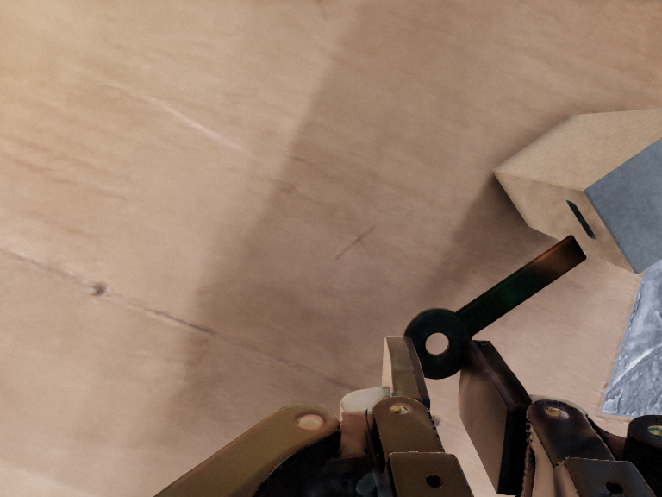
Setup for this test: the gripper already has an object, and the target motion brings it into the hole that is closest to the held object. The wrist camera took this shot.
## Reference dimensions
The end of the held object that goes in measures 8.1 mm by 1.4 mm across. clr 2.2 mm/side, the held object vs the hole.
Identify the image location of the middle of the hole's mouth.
(581, 220)

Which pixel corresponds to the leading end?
(580, 245)

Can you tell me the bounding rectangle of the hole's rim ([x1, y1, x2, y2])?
[566, 199, 596, 239]

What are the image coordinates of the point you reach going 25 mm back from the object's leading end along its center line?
(500, 301)

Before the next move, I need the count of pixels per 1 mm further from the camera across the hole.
1.0

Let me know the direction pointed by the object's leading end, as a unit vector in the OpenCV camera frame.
[0.80, -0.58, -0.11]

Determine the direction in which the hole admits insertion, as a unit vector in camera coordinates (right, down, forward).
[0.82, -0.57, -0.09]

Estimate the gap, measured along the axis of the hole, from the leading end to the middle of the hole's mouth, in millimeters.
3.6

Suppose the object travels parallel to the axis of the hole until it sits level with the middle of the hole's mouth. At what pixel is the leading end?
(592, 237)

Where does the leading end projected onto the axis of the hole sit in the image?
(569, 228)

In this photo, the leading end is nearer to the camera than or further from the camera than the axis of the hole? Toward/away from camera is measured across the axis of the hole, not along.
further

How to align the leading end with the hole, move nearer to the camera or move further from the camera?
nearer

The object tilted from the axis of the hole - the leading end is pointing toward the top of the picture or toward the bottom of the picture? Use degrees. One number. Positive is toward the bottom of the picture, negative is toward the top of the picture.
-1

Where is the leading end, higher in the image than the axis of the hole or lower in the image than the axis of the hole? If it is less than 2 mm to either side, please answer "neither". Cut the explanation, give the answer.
lower

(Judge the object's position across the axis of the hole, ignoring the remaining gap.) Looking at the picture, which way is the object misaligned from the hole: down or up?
Down
